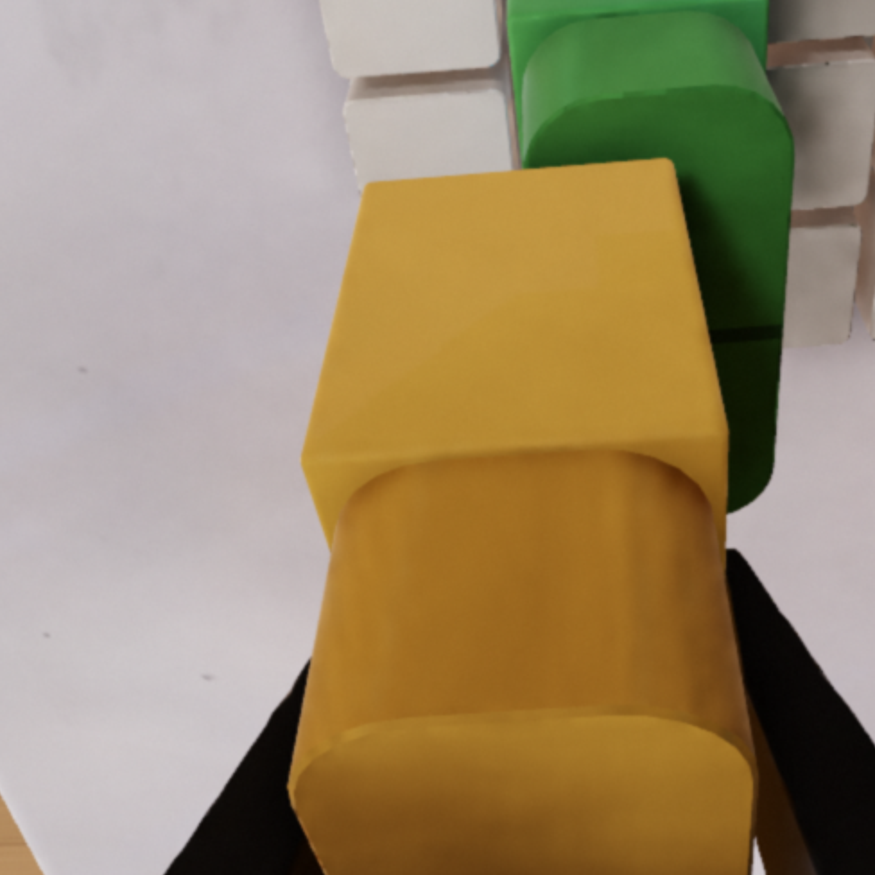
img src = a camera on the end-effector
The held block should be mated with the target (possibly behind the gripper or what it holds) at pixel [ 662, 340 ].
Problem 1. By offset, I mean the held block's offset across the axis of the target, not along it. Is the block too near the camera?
No

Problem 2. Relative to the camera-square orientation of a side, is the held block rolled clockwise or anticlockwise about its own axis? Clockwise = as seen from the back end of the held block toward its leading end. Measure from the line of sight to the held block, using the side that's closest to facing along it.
anticlockwise

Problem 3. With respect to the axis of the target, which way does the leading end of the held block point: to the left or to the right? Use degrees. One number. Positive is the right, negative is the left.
1.2

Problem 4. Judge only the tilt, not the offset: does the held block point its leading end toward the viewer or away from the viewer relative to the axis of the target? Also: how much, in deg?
2.0 degrees toward

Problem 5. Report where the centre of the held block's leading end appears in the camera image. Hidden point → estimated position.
(546, 410)

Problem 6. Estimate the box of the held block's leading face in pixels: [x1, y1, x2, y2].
[361, 155, 680, 591]

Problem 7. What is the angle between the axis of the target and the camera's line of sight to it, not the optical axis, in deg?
37.0

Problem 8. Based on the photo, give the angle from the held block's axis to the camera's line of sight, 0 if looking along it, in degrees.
42.2

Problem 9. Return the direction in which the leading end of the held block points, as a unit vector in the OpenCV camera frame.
[-0.01, -0.64, 0.77]

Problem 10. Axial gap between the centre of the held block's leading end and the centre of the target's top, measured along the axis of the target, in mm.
4.8 mm

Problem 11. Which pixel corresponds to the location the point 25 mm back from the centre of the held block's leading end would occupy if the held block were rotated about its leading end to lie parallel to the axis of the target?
(552, 581)

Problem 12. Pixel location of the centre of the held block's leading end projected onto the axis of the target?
(666, 366)
